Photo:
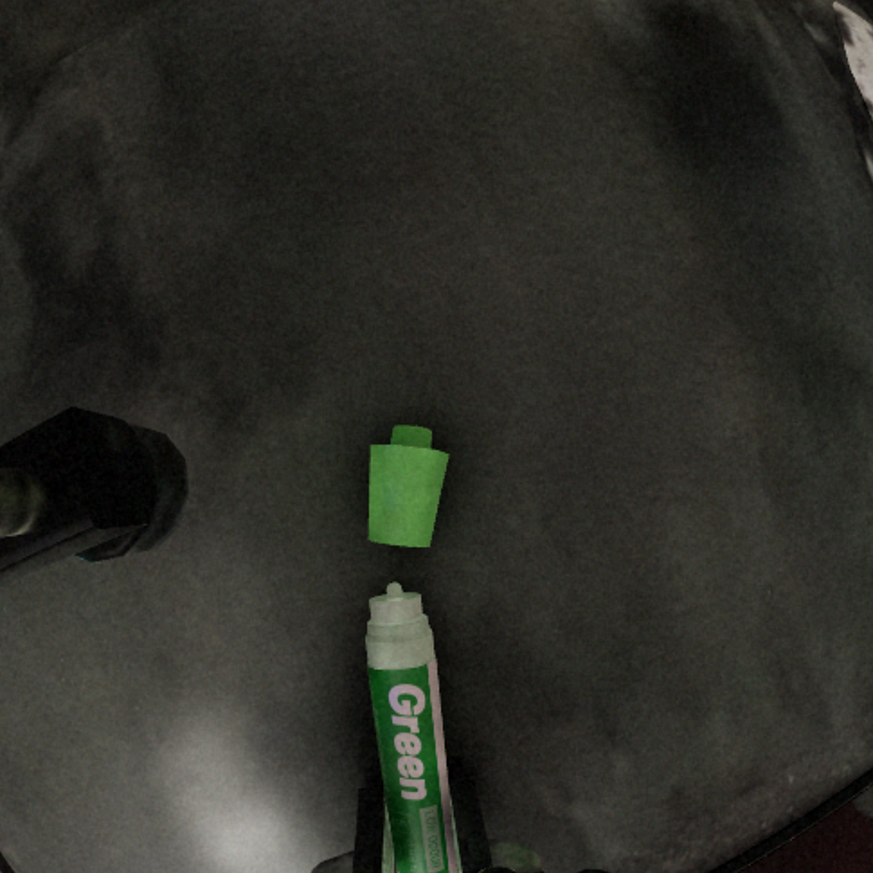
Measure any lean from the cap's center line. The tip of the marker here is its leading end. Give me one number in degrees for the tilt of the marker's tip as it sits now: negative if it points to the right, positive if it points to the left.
+11.6°
